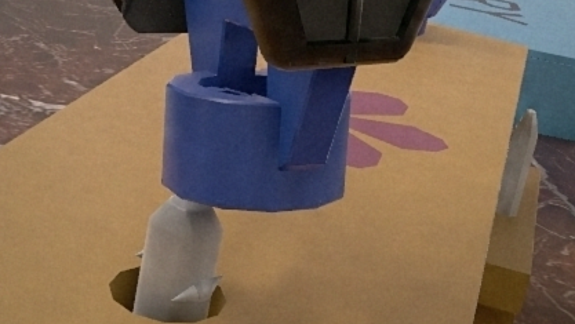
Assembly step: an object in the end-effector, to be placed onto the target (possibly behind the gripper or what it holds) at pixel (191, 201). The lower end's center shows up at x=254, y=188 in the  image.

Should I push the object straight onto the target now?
No. Tilt the object's tail end 7° right and 7° to the near side, pivoting on its lower end. Move the object 7.2 mm left and 5.8 mm to the far side. Then guide it straight on.
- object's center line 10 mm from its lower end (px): x=259, y=104
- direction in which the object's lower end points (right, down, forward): [-0.07, 0.98, 0.18]
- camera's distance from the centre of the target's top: 14.6 cm
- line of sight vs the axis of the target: 66°
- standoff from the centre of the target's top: 5.6 mm
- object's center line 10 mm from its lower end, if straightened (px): x=270, y=109
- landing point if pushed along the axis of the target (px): x=245, y=231
